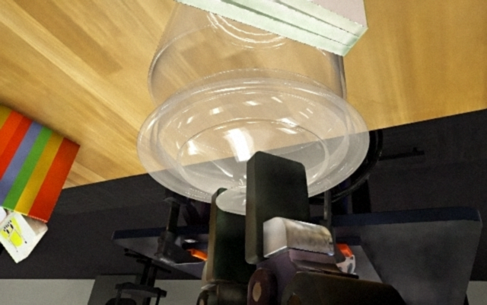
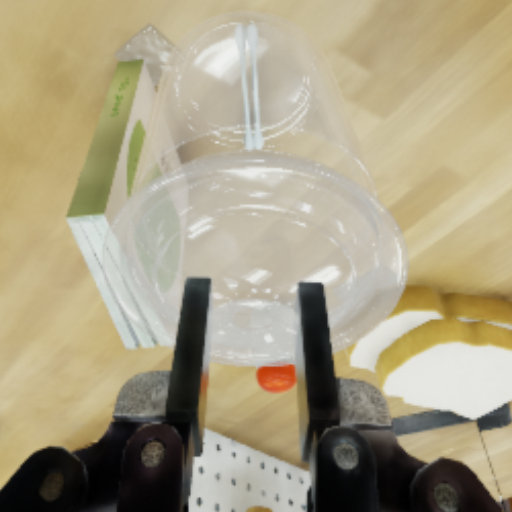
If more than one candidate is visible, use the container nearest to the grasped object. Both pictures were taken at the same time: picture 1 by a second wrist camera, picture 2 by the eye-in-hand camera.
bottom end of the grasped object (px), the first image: [251, 138]
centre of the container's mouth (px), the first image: [245, 105]
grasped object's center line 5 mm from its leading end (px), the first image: [252, 148]
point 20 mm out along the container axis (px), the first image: [240, 141]
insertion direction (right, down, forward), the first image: [0.10, -0.85, 0.52]
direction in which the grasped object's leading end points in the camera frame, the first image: [-0.01, -0.84, 0.54]
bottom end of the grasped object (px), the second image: [255, 251]
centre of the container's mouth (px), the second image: [254, 220]
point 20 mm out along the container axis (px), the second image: [257, 267]
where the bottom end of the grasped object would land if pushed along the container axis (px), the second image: [252, 211]
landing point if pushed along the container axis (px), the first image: [255, 108]
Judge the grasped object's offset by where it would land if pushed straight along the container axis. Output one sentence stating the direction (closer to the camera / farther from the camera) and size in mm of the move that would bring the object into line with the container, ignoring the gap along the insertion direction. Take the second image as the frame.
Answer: Move it 5 mm farther from the camera.
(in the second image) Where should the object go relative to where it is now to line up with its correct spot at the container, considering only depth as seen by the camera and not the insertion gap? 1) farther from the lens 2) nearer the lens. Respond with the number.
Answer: 1
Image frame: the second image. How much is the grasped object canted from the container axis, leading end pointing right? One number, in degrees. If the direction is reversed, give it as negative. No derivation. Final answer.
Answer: 3
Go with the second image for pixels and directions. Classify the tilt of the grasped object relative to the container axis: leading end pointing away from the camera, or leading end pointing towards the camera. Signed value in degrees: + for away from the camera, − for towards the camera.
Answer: 6
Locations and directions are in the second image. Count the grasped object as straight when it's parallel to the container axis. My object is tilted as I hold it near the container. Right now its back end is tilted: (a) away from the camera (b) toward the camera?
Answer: b
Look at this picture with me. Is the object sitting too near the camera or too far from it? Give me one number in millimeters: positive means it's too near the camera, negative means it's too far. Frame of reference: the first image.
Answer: -1 mm
